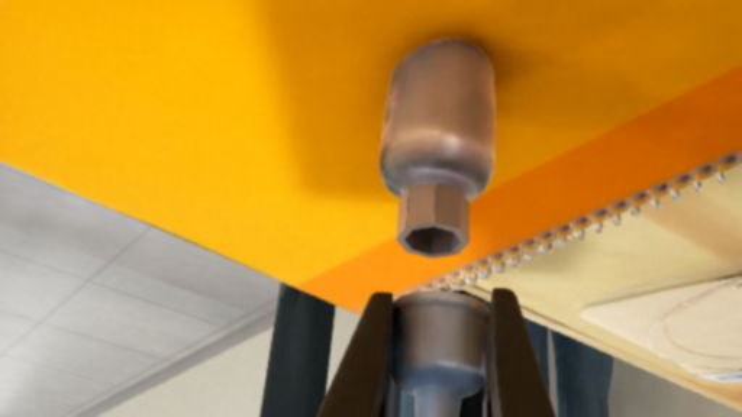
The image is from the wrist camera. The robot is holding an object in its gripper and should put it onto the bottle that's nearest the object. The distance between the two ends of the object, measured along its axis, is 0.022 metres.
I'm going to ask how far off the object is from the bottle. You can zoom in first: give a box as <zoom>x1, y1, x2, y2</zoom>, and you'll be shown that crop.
<zoom>270, 147, 540, 417</zoom>
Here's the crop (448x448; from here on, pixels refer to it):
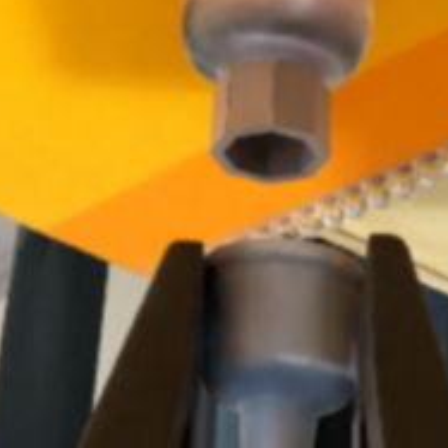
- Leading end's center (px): x=281, y=271
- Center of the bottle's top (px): x=269, y=155
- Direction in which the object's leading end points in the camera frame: [0.08, -0.85, 0.52]
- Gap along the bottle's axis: 12.1 mm
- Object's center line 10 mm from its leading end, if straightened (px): x=278, y=364
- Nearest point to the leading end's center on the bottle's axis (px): x=265, y=259
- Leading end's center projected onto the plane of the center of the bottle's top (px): x=284, y=168
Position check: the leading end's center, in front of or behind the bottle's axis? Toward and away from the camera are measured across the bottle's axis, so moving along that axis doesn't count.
Behind
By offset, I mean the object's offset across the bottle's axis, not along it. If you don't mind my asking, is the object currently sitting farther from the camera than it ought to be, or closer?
farther
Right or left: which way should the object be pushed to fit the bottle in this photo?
It should be pushed to the left.
